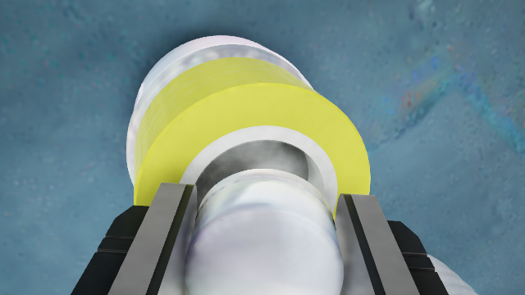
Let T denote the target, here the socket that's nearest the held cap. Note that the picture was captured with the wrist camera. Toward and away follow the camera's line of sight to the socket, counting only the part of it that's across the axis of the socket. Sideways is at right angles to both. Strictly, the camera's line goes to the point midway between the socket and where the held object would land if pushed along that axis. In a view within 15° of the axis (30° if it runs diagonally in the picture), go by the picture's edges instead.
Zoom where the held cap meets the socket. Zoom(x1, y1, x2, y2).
zoom(120, 25, 390, 295)
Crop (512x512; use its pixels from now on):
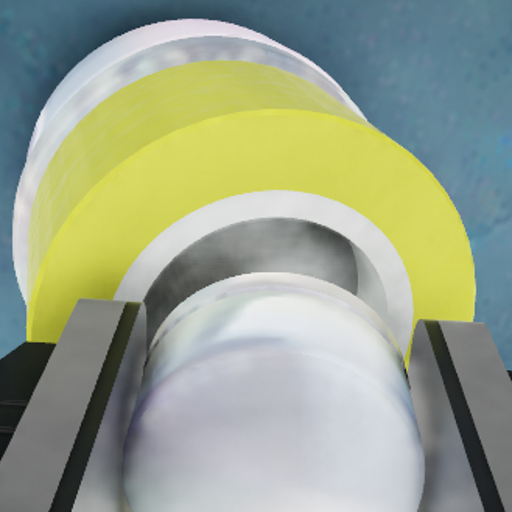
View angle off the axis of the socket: 32°
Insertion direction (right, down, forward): [-0.24, -0.36, 0.90]
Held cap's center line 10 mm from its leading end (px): (273, 430)
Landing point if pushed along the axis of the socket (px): (263, 357)
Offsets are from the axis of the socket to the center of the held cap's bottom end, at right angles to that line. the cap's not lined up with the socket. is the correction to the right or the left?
to the right
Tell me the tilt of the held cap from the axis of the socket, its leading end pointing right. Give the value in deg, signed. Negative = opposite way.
14
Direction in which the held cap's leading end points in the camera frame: [0.02, -0.36, 0.93]
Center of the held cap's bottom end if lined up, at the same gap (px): (277, 359)
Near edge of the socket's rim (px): (212, 228)
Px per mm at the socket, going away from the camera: 7.0
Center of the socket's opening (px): (265, 336)
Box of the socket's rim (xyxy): [134, 217, 388, 445]
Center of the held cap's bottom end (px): (275, 382)
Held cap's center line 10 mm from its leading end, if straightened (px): (298, 430)
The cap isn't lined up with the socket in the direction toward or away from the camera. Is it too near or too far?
Too far
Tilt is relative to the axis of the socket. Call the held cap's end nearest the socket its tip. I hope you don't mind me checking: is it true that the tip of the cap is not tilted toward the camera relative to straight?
Yes
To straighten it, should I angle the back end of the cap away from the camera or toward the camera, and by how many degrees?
Away from the camera, 7 degrees
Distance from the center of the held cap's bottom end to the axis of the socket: 3.0 mm
